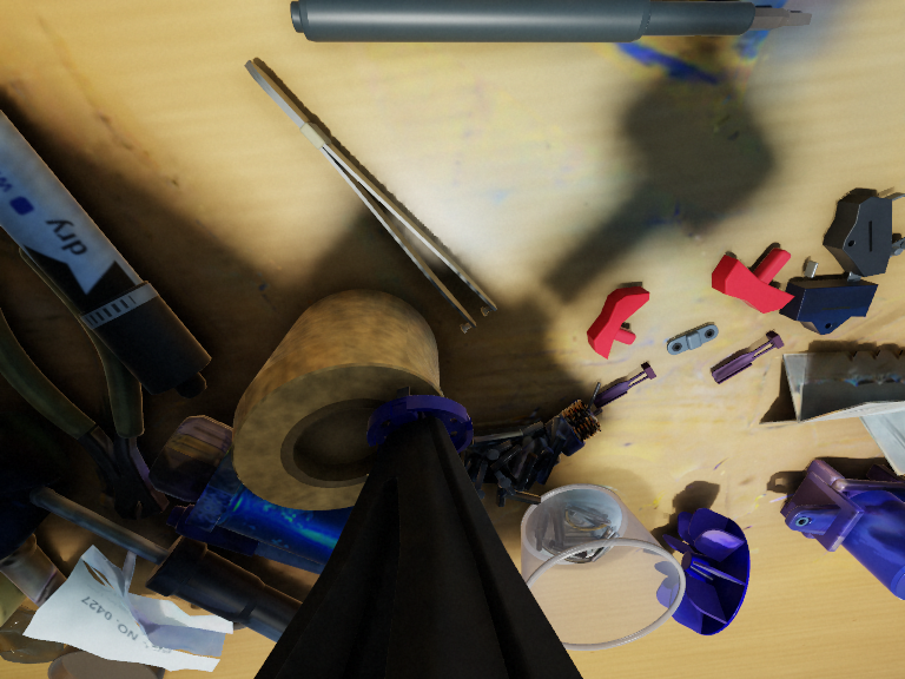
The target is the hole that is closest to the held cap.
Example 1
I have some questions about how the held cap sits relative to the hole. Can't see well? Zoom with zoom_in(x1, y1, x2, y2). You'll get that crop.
zoom_in(260, 250, 620, 610)
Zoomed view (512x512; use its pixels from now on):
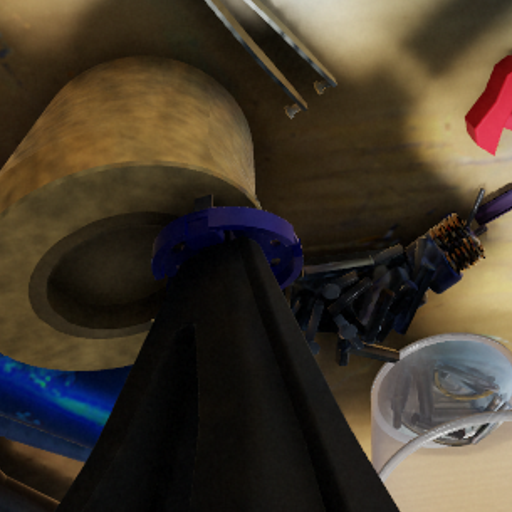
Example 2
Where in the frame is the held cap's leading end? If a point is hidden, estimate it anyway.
[227, 227]
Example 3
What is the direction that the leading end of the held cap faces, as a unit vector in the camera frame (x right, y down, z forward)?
[-0.07, -0.72, 0.69]
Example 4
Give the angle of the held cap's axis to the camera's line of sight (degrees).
56°
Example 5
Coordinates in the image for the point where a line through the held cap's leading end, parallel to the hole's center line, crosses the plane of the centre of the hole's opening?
[224, 221]
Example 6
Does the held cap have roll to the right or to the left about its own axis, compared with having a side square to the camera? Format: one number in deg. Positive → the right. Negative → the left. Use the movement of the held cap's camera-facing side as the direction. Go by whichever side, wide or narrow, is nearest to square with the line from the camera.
-22
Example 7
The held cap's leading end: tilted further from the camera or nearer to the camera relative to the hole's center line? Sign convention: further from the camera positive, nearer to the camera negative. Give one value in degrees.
-7
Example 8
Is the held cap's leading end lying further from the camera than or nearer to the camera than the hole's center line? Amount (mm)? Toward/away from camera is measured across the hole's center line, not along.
Nearer, 7.8 mm
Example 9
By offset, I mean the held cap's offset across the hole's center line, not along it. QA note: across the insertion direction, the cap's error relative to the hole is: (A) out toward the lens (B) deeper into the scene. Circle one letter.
A
